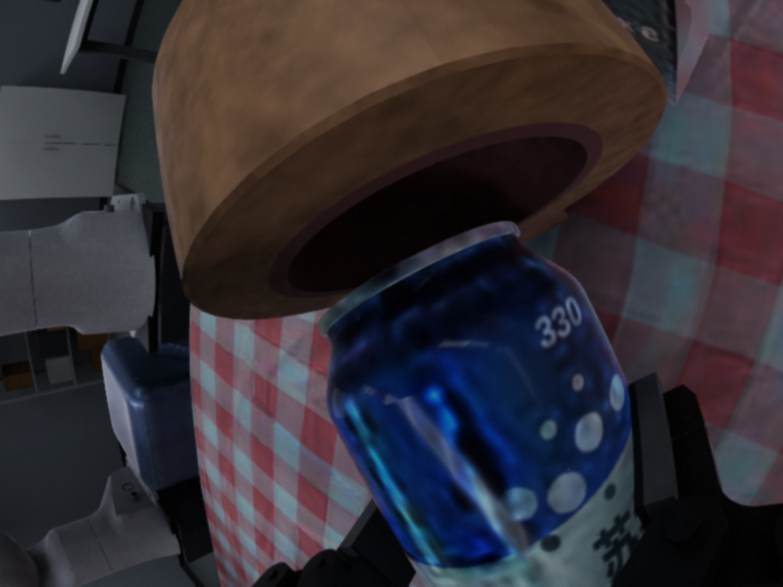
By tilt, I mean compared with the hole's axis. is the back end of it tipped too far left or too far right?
right
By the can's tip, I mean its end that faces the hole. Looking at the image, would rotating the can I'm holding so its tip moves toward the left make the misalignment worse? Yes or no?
Yes
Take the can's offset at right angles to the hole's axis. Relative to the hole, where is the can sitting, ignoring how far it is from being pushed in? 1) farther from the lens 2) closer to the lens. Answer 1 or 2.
1
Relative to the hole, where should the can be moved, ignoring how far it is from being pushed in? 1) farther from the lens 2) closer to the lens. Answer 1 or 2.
2
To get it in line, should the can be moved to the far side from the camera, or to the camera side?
To the camera side, 12.1 mm.
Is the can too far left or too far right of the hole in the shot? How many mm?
Left, 9.8 mm
